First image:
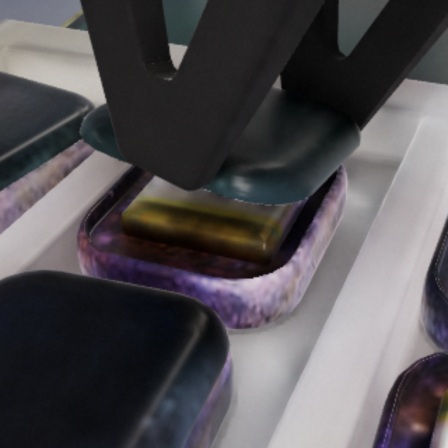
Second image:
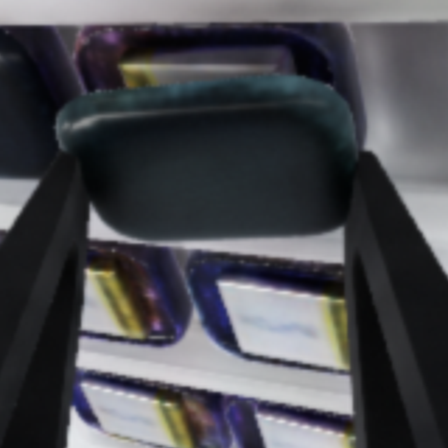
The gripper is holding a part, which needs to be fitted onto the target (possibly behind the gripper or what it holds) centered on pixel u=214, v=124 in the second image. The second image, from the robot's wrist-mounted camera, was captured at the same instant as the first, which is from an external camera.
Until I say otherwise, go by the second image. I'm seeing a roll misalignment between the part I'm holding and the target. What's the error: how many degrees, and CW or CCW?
3° CW
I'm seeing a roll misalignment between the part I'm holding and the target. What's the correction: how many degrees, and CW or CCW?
3° CCW
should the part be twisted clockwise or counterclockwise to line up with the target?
counterclockwise
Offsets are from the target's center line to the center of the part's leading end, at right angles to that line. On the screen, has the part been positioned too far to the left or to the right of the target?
It has been positioned too far to the right.
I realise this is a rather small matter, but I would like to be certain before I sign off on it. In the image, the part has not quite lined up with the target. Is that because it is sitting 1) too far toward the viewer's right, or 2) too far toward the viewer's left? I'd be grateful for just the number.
1
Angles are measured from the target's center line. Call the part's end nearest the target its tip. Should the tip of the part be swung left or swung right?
It should be swung right.
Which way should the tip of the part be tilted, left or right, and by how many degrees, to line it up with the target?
Right, 13 degrees
